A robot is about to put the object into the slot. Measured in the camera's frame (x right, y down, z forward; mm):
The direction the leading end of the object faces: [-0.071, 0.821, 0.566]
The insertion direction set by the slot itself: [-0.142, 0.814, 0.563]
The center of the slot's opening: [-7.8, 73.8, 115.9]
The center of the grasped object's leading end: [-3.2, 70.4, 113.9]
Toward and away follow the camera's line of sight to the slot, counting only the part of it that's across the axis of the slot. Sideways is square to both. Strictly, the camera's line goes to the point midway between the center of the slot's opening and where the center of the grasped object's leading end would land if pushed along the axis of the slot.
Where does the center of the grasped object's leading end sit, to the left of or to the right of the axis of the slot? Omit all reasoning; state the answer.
right
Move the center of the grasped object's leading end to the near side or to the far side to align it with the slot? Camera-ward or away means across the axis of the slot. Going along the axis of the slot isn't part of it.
near side
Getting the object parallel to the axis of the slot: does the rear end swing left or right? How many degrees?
4° right
